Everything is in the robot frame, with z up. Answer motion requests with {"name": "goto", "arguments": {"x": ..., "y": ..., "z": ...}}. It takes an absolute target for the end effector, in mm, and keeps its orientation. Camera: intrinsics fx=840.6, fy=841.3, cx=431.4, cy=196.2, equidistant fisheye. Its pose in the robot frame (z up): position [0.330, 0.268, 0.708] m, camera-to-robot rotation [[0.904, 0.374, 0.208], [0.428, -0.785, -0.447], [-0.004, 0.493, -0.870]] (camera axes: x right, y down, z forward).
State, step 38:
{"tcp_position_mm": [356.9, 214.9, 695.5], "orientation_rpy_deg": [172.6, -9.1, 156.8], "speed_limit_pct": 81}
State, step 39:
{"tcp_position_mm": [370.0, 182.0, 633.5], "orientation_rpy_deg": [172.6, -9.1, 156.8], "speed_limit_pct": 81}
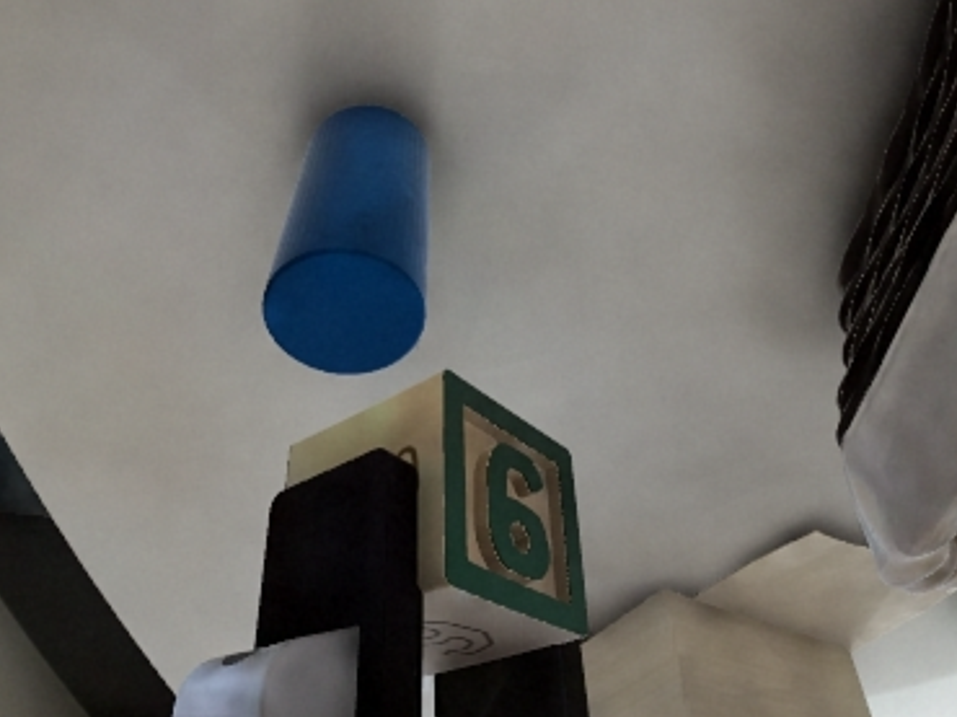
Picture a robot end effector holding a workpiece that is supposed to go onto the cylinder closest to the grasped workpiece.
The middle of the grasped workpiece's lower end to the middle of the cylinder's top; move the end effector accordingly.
{"name": "goto", "arguments": {"x": 355.0, "y": 176.9, "z": 604.0}}

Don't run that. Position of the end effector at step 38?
[356.9, 214.9, 695.5]

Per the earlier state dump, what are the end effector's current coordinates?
[370.0, 182.0, 633.5]
